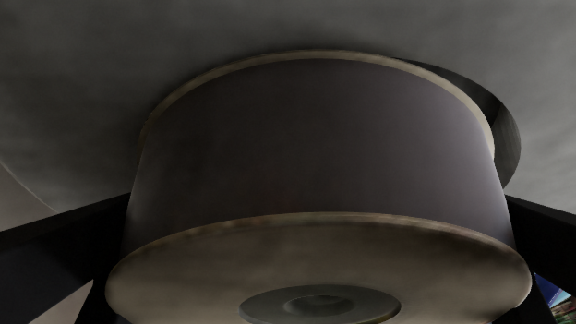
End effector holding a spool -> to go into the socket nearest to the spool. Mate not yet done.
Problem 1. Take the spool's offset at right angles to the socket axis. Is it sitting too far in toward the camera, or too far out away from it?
Too far in toward the camera

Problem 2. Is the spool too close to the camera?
Yes.

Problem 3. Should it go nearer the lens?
No

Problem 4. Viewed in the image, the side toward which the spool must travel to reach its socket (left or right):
Right
